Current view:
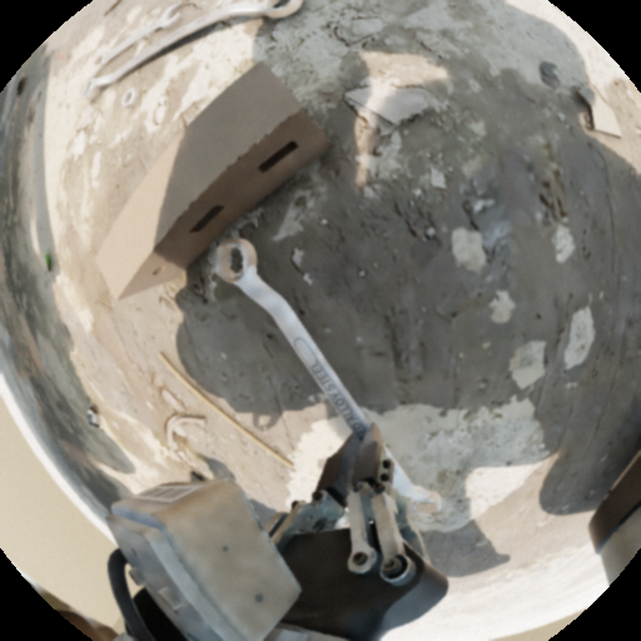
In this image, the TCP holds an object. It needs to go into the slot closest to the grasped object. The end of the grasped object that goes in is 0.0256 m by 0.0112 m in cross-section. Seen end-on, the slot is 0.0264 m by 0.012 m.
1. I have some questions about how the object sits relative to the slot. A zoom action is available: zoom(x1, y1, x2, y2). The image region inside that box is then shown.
zoom(130, 160, 330, 360)
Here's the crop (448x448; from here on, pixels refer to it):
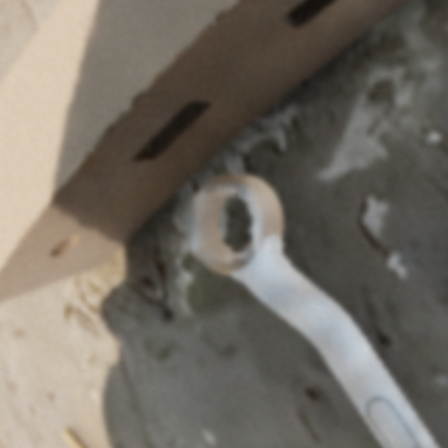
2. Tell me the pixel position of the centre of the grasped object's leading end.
[211, 186]
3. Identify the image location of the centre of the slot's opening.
[171, 131]
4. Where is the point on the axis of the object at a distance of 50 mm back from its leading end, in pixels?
[309, 339]
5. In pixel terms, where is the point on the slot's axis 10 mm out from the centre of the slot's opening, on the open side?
[188, 159]
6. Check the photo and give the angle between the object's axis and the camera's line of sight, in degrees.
68 deg
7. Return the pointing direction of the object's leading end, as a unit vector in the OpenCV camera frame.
[-0.55, -0.83, -0.04]
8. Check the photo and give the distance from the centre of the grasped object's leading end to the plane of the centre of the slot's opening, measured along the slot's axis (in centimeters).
2.09 cm
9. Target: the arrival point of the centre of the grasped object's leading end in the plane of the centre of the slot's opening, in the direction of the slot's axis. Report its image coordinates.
[175, 126]
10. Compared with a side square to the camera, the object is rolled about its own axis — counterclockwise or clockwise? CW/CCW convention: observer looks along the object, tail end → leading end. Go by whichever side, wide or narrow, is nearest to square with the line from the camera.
counterclockwise
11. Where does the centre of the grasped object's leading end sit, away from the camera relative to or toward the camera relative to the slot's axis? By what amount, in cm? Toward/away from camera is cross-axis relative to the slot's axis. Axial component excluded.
Unclear from this view: probably between 0.80 cm toward and 0.20 cm away. I'd look again from closer, or from another side.
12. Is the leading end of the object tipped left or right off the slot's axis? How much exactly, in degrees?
0 deg
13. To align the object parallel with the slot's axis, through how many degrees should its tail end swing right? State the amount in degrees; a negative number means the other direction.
0
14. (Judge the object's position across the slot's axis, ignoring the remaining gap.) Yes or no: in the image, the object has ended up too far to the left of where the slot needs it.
No
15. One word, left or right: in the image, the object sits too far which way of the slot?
right
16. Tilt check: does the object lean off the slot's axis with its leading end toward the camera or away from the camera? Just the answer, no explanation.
away
